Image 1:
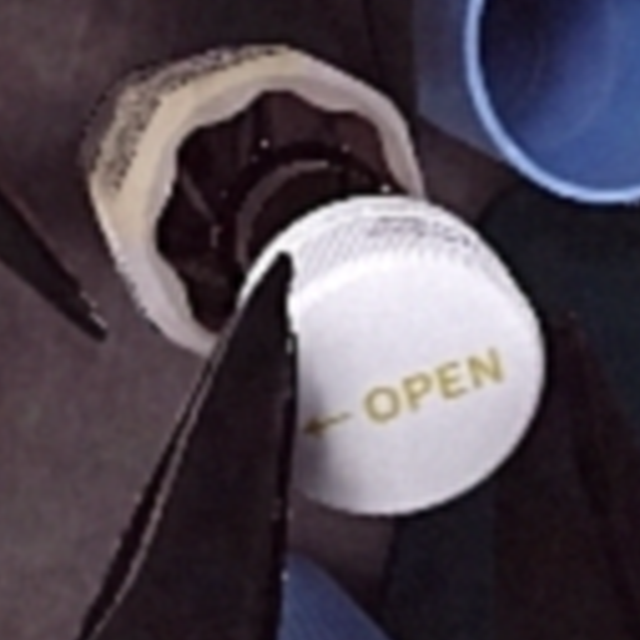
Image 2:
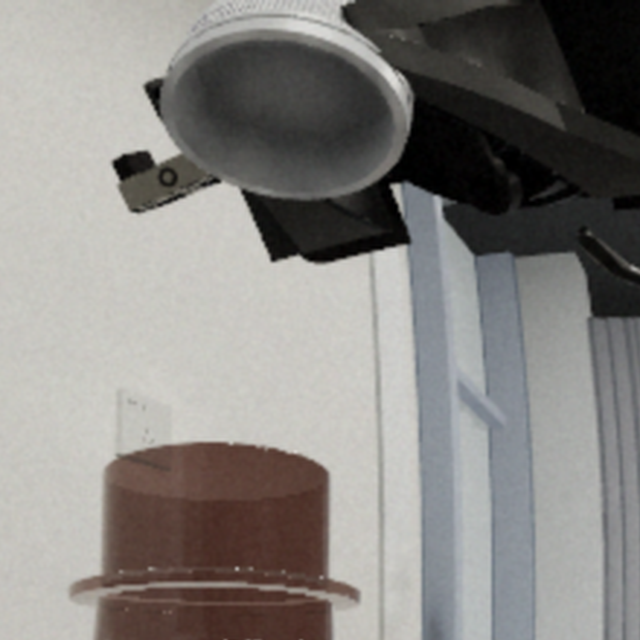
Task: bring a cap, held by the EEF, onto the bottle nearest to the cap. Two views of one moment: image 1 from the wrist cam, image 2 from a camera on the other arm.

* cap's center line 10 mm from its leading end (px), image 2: (293, 82)
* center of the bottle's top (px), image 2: (216, 474)
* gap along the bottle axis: 50.2 mm
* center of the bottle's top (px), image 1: (327, 247)
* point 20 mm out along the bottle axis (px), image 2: (219, 317)
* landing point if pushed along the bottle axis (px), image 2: (283, 470)
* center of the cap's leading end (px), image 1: (372, 324)
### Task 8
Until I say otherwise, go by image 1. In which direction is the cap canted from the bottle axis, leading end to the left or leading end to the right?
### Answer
right
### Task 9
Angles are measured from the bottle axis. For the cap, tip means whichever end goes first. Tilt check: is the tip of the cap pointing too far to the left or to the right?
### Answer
right
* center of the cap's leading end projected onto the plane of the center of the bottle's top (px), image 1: (280, 254)
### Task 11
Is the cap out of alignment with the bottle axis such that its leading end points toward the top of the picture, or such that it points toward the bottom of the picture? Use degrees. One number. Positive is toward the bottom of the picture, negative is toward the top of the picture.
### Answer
-14
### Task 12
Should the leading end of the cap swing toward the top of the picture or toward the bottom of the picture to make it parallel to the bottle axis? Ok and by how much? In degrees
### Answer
14 deg down
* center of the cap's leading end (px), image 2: (281, 121)
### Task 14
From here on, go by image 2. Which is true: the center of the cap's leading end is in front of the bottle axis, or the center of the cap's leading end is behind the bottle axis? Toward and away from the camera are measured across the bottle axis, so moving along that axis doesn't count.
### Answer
in front
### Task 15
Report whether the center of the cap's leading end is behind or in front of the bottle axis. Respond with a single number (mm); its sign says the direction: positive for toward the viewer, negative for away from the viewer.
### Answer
2.3
